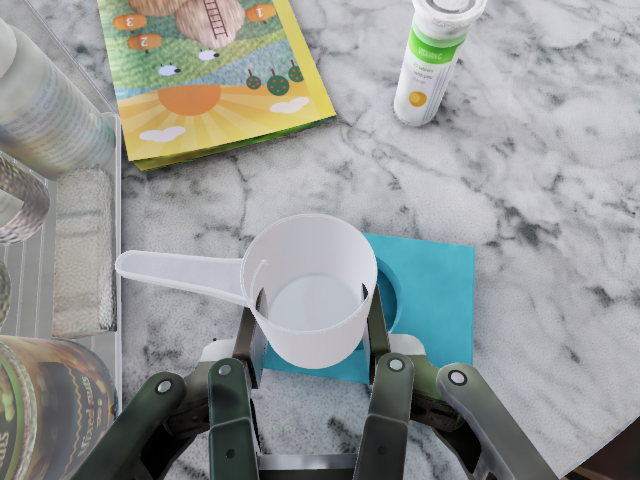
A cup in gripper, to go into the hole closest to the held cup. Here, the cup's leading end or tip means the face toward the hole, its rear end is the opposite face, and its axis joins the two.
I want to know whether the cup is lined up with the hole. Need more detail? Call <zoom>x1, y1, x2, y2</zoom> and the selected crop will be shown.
<zoom>150, 150, 470, 470</zoom>
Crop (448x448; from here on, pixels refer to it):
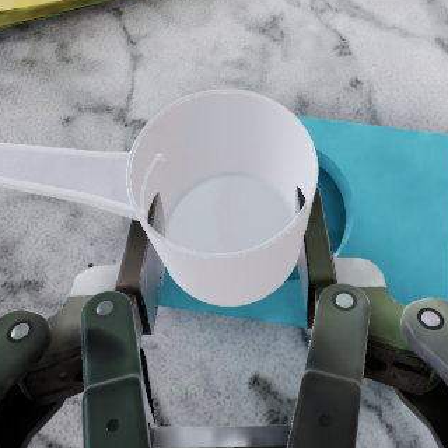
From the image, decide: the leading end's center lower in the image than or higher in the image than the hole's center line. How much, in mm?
lower, 11.5 mm
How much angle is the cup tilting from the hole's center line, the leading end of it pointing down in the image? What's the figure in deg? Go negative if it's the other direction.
13.9
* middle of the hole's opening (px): (282, 207)
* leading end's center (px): (231, 235)
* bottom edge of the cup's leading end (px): (230, 307)
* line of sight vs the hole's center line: 10.0°
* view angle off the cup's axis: 20.7°
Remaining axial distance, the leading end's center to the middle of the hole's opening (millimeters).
Can't tell exactly when looking along the axis: roughly 12 to 32 mm. A side view would settle it.
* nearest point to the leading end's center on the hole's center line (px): (285, 199)
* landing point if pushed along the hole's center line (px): (233, 241)
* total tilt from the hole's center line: 13.9°
